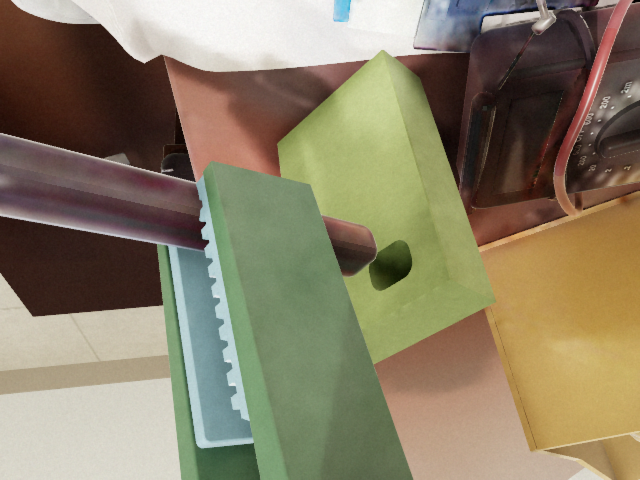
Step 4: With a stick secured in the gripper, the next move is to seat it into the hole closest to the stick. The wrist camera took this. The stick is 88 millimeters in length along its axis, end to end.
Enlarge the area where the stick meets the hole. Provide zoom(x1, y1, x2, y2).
zoom(310, 190, 450, 330)
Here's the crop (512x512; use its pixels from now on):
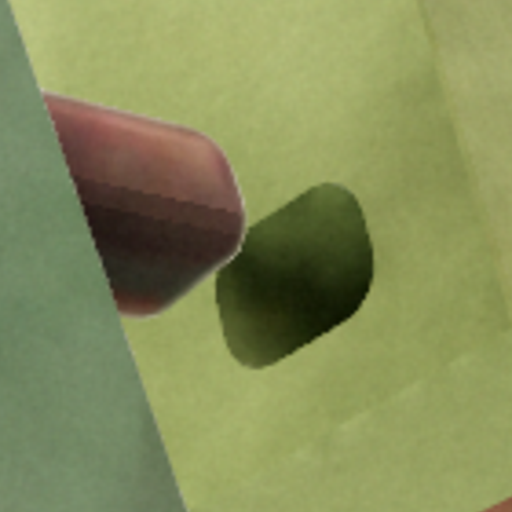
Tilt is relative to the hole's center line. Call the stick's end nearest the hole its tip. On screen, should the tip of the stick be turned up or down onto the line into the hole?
down
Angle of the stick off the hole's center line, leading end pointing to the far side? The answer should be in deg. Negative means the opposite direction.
-0.5
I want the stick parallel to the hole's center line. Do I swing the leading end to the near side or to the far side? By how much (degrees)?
Far side, 0.5 degrees
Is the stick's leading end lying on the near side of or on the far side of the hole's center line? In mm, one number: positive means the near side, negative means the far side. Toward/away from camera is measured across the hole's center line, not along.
+2
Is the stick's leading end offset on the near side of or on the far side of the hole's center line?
Near side
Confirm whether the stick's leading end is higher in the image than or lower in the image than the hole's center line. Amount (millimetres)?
0 mm
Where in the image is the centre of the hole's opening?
(291, 275)
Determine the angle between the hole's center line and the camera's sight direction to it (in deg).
45.1 degrees
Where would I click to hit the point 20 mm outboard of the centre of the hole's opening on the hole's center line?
(94, 184)
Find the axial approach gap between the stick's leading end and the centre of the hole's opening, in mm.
12 mm
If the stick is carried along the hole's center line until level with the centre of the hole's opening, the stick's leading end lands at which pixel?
(310, 284)
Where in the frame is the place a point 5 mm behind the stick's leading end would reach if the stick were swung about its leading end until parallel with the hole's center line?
(148, 208)
